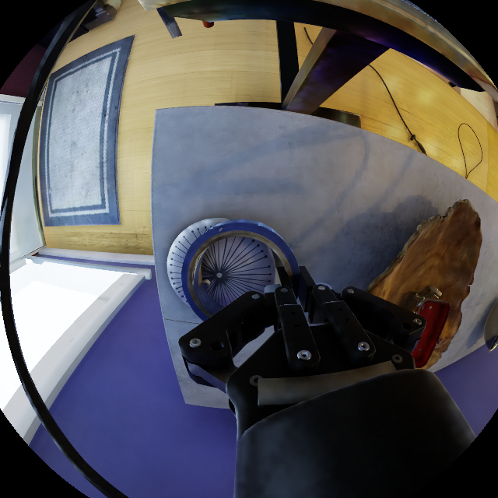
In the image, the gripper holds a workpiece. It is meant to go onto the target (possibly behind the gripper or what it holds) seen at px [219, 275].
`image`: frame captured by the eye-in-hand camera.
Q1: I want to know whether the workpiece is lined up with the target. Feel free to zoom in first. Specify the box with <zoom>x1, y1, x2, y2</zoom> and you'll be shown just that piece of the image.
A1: <zoom>70, 100, 350, 380</zoom>
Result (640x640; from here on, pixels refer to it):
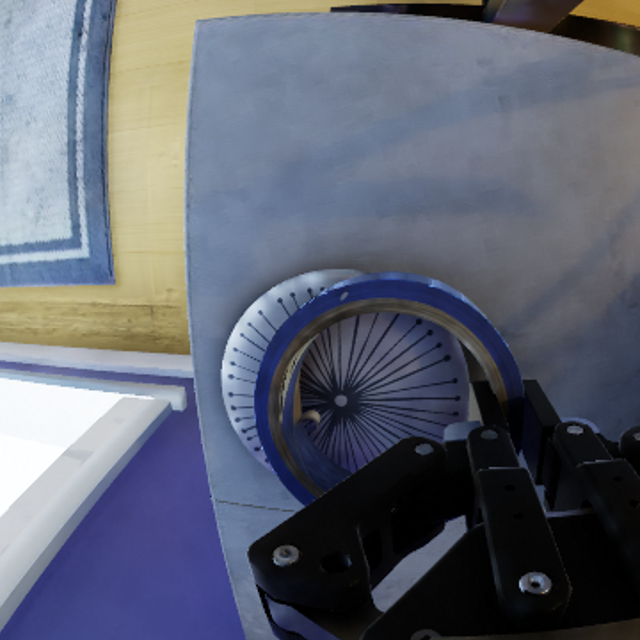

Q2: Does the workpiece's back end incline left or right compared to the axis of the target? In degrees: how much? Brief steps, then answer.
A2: Leading end at [390, 396]
20 mm back along its center line: [388, 417]
If it were straight, that would be at [389, 422]
The difference has a component of 1.8 px left
At about 2.9 px/mm, that's 1.8 / 2.9 = 0.6 mm
Its back end leans asin(0.6 / 20) = 2° that way, so its leading end points right
Answer: left, 2°

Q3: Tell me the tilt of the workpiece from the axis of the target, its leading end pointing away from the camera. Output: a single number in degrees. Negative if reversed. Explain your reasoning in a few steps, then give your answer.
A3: If it were straight, the workpiece would be seen about 27° from end-on
It's seen about 21° from end-on
Its back end leans 27 - 21 = 6° towards the camera, so its leading end points away from the camera
Answer: 6

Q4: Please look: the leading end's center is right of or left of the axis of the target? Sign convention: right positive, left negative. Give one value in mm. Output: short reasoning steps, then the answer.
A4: Leading end at [390, 396], target at [341, 400]
Gap along the axis ≈ 6.9 mm
Pushed straight on, it lands at [391, 388]
Its miss has a component of 47.0 px right
Scale that way ≈ 2.49 px/mm
Offset = 47.0 / 2.49 = 18.9 mm
Answer: 18.9

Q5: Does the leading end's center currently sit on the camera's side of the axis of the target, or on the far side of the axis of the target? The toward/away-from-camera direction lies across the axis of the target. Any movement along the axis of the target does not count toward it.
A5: camera's side

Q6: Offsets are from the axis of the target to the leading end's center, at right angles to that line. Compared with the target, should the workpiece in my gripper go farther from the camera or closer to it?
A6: It should go farther from the camera.
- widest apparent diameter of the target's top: 251 px
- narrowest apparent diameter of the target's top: 222 px
